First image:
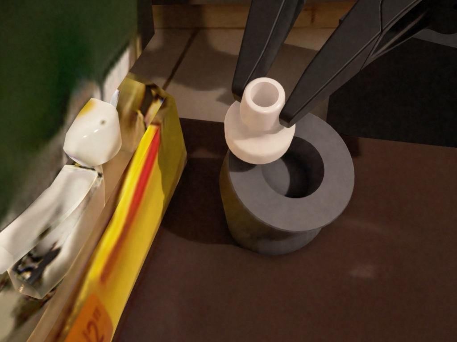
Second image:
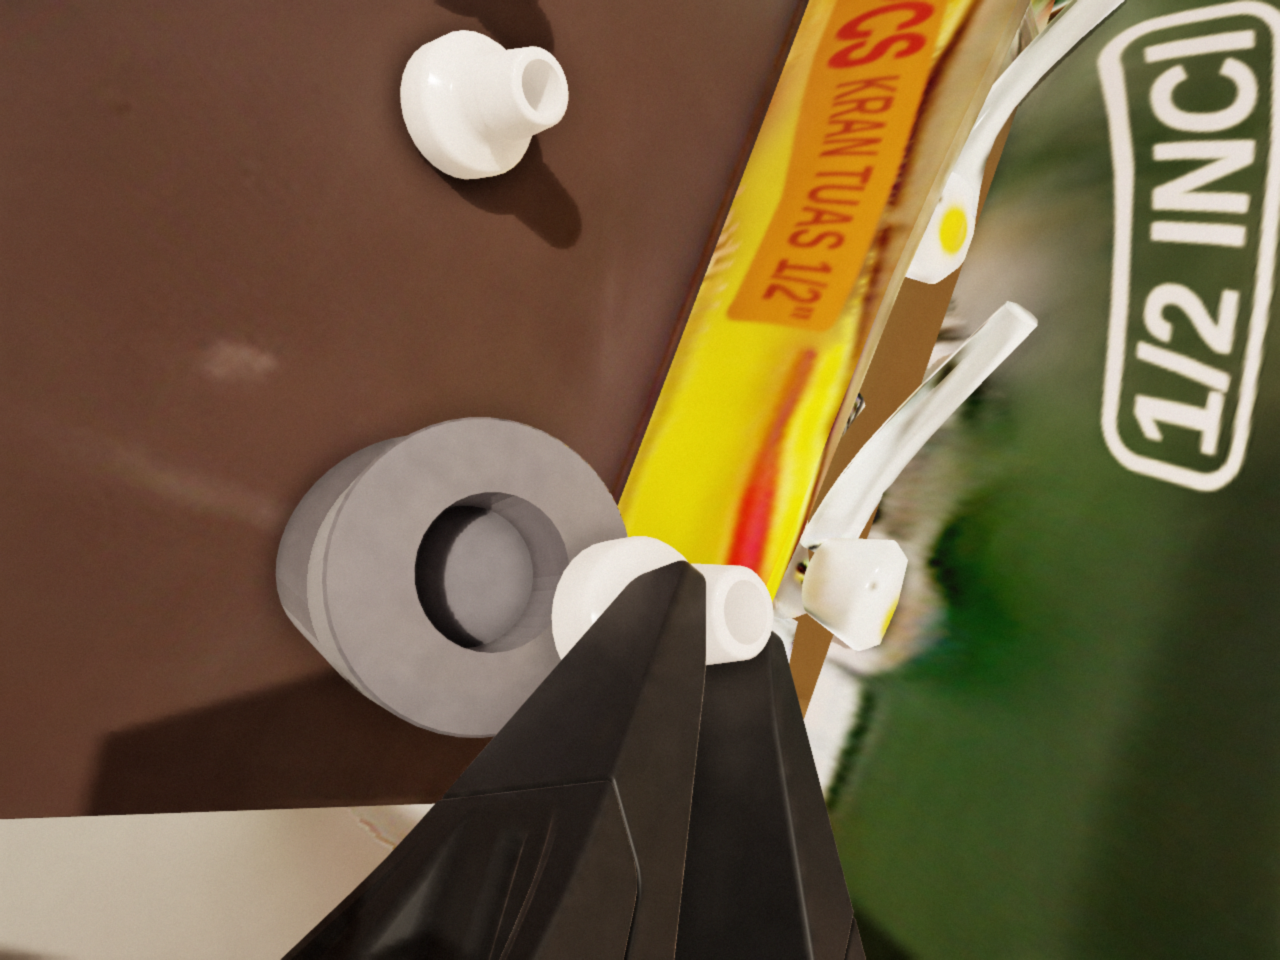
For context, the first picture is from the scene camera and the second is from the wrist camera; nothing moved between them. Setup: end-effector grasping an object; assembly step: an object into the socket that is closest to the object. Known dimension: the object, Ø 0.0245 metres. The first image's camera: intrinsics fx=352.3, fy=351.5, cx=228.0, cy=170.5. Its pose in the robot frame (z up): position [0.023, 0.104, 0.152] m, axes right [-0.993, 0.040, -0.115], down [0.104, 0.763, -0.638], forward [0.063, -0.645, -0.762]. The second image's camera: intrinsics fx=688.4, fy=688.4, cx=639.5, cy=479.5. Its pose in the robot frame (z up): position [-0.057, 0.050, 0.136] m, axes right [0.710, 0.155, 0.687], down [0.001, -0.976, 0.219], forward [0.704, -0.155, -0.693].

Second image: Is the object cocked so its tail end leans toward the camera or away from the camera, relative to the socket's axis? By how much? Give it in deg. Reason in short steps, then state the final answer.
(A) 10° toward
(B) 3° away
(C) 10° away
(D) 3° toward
If it were straight, the object would be seen about 28° from end-on
It's seen about 38° from end-on
Its tail end leans 38 - 28 = 10° away from the camera, so its leading end points toward the camera
Final answer: C
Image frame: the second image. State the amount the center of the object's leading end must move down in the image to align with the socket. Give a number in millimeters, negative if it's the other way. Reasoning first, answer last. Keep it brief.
Leading end at [613, 617], socket at [496, 570]
Gap along the axis ≈ 10.2 mm
Pushed straight in, it lands at [586, 617]
Its miss has a component of 51.5 px down in the image
Scale that way ≈ 5.99 px/mm
Offset = 51.5 / 5.99 = 8.6 mm
Final answer: -8.6
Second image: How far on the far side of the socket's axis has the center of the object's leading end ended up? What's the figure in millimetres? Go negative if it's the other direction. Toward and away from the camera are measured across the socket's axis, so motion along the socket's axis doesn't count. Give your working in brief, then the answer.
The second image: leading end at [613, 617], socket at [496, 570]
The first image: leading end at [258, 133], socket at [292, 166]
Let g be the gap along the axis, d the offset away from the second image's camera, and s the offset downward in the second image
s ≈ 8.6 mm
In the second image it looks 17.4 mm out along the axis: 0.32 g + 0.94 d - 0.11 s = 17.4
In the first image it looks 0.0 mm out along the axis: 0.46 g - 0.63 d + 0.63 s = 0.0
Solving: g = 10.2 mm, d = 16.0 mm
Final answer: 16.0
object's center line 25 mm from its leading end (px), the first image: [263, 99]
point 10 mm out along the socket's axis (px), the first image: [301, 157]
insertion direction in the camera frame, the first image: [-0.15, 0.32, 0.94]
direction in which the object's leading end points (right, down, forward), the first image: [0.02, 0.30, 0.95]
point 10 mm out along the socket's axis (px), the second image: [517, 567]
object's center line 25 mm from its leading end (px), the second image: [727, 612]
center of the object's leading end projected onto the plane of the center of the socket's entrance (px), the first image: [252, 144]
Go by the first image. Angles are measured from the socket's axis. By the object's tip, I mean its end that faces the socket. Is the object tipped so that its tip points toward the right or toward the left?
Its tip points toward the right.
